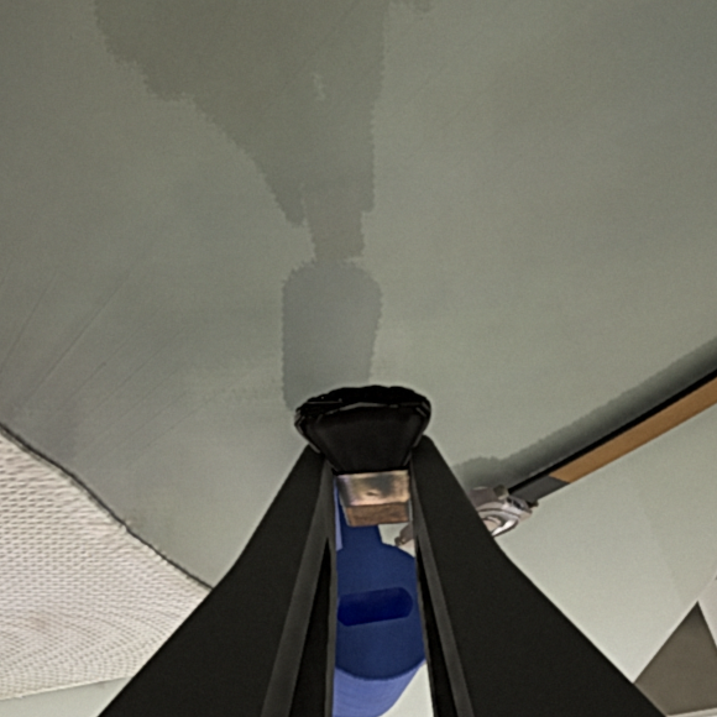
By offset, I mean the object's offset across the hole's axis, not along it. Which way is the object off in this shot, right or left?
It's off to the left.

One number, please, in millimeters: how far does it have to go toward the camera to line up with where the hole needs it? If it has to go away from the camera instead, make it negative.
+8 mm

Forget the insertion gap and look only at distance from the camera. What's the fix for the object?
Move it toward the camera.

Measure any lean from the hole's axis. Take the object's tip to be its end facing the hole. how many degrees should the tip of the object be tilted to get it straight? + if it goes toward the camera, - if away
+4°

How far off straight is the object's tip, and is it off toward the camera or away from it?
4°, away from the camera

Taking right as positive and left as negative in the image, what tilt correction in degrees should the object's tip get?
-10°

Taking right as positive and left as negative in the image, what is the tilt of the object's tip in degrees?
10°

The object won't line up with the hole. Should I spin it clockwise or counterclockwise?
Spin it 8° counterclockwise.
